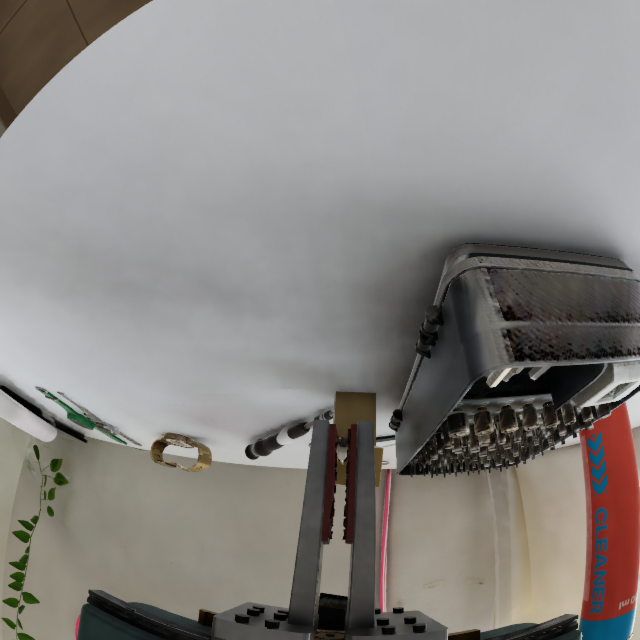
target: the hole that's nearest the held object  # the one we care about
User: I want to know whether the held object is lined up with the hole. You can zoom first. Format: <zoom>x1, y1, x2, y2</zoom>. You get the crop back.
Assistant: <zoom>280, 410, 380, 510</zoom>
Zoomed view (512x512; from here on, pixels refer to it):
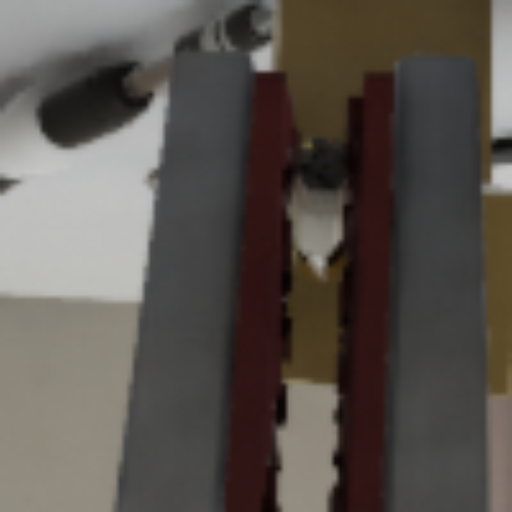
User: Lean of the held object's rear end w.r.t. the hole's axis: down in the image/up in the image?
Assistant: Up
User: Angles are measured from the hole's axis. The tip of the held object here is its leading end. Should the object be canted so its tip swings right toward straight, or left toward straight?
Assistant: Right
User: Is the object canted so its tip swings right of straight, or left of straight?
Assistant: Left
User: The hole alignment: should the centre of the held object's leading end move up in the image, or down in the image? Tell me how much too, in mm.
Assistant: Down, 0.4 mm
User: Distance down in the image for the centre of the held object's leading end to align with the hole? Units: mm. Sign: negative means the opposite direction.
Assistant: 0.4
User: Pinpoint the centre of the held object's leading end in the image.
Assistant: [313, 262]
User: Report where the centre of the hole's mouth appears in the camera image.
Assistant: [321, 254]
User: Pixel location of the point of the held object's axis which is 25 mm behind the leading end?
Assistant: [322, 167]
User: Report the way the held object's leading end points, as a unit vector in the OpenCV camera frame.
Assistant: [0.03, 0.67, 0.74]
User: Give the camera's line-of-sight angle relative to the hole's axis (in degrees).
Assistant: 4 degrees
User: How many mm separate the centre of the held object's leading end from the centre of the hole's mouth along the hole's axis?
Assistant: Hard to tell from nearly end-on: roughly 1 to 18 mm. A side view would help.
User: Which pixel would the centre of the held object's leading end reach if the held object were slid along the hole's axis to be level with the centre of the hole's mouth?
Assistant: [313, 249]
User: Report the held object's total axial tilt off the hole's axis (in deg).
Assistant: 21 degrees
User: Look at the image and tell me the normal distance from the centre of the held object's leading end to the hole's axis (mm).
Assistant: 0.8 mm
